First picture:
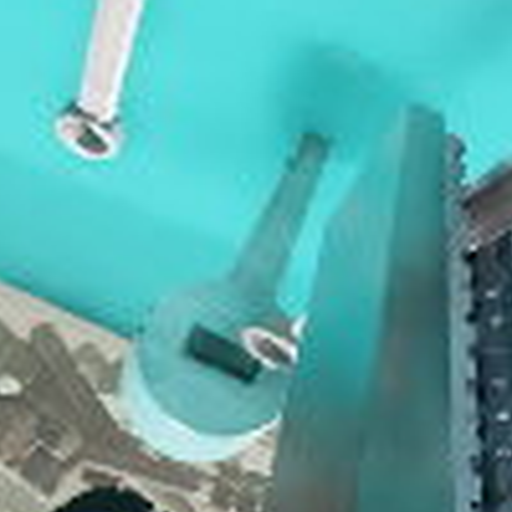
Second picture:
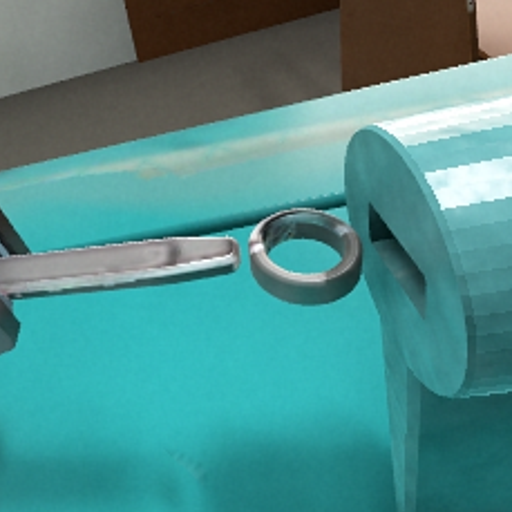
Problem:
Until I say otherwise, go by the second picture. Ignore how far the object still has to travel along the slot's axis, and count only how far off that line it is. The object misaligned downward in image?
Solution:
No
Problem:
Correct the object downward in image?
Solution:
Yes
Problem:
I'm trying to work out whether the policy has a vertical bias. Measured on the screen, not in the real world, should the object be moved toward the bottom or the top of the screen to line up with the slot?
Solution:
Bottom
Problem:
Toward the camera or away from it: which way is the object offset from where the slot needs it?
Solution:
Away
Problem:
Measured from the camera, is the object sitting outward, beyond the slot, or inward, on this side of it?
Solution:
Outward
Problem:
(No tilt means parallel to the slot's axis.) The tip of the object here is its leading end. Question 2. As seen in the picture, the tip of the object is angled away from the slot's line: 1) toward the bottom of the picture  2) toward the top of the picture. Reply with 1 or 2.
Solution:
1
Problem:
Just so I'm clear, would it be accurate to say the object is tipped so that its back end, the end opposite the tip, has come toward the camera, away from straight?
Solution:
No
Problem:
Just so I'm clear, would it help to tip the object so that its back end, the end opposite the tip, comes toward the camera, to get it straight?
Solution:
Yes
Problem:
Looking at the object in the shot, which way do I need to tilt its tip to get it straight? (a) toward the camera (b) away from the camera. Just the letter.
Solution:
b
